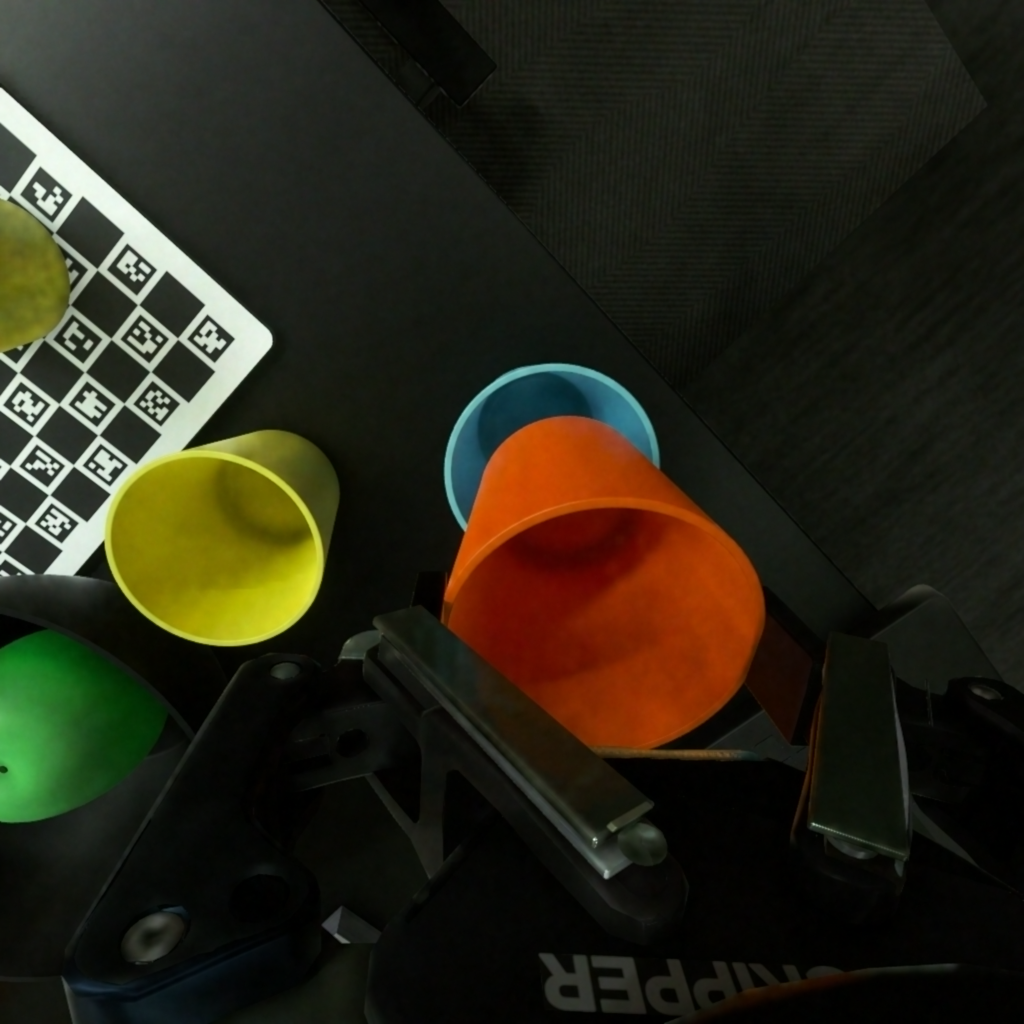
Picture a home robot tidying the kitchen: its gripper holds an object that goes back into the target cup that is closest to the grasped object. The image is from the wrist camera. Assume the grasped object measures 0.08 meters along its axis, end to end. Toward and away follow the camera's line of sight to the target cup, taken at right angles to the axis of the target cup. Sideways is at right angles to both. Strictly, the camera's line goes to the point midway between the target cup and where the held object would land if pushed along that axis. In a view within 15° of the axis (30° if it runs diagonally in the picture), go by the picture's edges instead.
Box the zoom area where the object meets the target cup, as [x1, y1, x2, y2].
[290, 390, 730, 830]
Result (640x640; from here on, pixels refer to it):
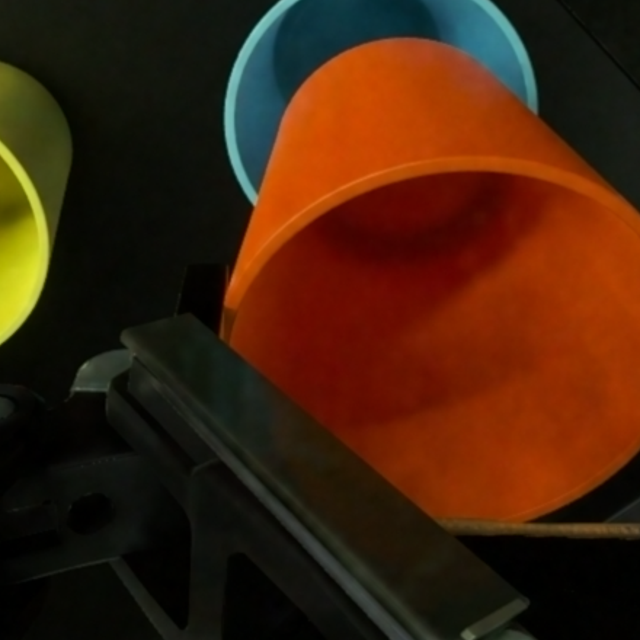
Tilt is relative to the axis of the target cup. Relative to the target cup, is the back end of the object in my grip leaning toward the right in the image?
No
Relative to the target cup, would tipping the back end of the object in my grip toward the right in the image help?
Yes
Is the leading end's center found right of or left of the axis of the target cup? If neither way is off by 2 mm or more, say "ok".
ok
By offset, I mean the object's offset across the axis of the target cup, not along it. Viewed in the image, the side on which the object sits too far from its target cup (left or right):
Right
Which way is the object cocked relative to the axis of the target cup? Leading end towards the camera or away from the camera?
Towards
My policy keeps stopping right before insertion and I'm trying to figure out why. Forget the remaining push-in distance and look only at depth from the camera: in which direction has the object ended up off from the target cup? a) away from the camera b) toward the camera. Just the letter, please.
a
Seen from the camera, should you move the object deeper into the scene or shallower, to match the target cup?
Shallower
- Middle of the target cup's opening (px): (382, 121)
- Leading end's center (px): (398, 150)
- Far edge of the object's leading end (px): (436, 244)
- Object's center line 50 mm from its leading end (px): (426, 267)
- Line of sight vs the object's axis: 27°
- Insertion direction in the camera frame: [-0.05, -0.34, 0.94]
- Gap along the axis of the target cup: 11 mm
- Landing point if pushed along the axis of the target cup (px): (392, 137)
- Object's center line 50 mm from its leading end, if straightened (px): (431, 233)
